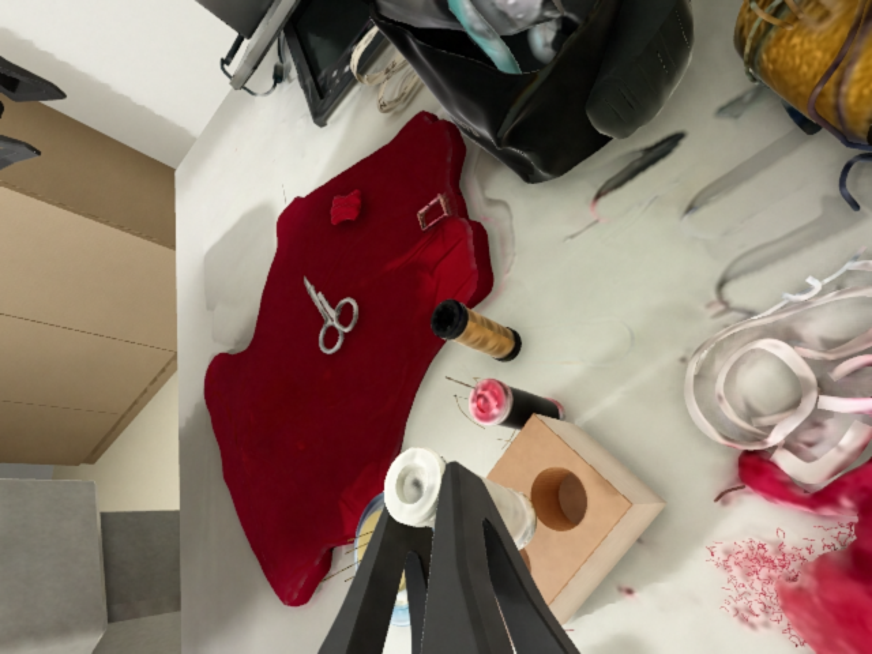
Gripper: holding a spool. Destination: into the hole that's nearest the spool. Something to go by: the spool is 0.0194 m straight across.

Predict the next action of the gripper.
Tilt the spool's rear end 11° down in the image and 5° away from the camera, pivoting on its leading end. Move the spool 0.0066 m up in the image and 0.0062 m towards the camera. Then guide it straight in.
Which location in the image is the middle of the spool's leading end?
[511, 520]
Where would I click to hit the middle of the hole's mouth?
[557, 498]
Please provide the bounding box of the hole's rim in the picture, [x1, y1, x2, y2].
[530, 466, 587, 531]
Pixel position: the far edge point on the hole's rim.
[530, 499]
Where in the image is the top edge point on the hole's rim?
[553, 466]
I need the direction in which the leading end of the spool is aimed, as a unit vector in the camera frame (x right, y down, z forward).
[0.56, 0.46, 0.69]
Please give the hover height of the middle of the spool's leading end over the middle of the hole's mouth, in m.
0.0252
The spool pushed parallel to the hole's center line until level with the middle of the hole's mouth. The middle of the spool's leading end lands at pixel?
[545, 517]
